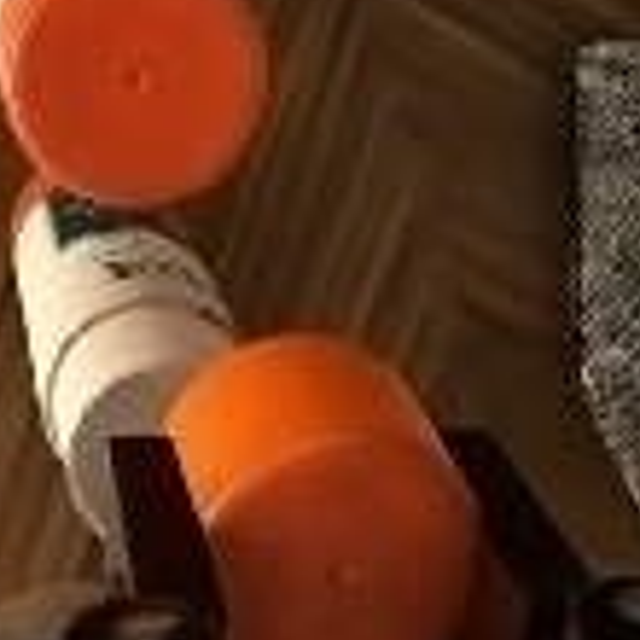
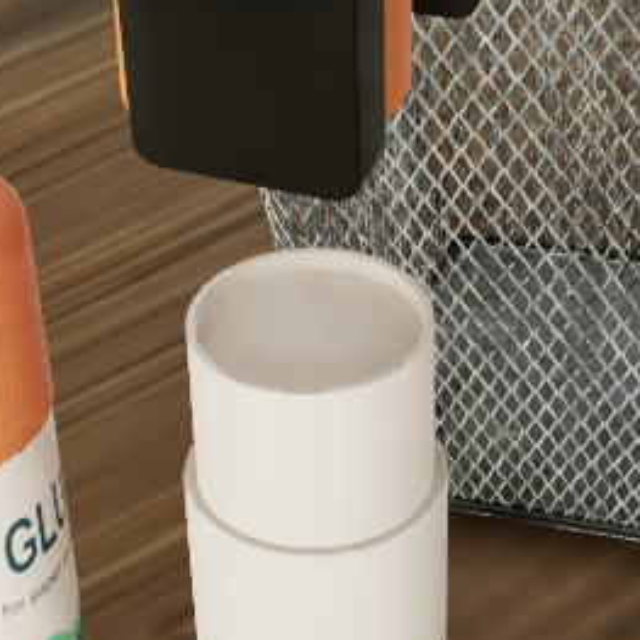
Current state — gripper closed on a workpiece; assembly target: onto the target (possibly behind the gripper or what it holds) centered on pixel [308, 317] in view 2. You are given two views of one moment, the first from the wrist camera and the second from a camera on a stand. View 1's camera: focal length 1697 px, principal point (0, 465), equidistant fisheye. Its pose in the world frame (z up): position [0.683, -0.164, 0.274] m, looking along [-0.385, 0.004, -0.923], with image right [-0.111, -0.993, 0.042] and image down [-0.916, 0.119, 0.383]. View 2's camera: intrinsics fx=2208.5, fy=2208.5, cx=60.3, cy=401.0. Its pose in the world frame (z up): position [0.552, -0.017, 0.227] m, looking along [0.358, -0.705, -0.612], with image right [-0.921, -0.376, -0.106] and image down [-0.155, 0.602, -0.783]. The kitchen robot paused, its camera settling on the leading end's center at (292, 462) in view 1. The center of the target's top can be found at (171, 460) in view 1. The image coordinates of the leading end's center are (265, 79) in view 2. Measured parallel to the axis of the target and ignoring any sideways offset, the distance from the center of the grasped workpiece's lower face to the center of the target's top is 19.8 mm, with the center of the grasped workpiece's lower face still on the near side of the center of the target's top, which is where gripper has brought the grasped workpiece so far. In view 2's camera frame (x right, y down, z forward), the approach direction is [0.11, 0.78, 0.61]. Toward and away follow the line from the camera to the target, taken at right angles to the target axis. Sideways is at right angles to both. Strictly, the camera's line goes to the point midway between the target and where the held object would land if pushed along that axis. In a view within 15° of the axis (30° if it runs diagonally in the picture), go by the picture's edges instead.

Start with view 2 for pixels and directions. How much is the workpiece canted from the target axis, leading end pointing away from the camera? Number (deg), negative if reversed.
2
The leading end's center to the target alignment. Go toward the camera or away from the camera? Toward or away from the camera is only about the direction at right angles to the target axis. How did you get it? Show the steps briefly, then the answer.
View 2: leading end at (265, 79), target at (308, 317)
View 1: leading end at (292, 462), target at (171, 460)
Let g be the gap along the axis, d the offset away from view 2's camera, and s the offset to the right in view 2
s ≈ -3.0 mm
In view 2 it looks 22.9 mm out along the axis: 0.81 g + 0.59 d + 0.01 s = 22.9
In view 1 it looks 11.4 mm across the axis (right is positive): 1.0 d + 0.09 s = 11.4
Solving: g = 19.8 mm, d = 11.7 mm
Answer: Toward
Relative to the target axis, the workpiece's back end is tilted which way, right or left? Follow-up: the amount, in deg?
Right, 1 deg
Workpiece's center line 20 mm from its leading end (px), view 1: (331, 552)
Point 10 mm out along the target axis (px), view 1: (184, 496)
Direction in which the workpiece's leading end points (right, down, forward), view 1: [-0.02, -0.41, 0.91]
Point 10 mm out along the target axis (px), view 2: (304, 231)
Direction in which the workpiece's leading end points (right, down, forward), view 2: [0.09, 0.77, 0.63]
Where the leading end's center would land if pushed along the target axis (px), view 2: (275, 250)
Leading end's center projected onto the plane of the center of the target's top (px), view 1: (256, 395)
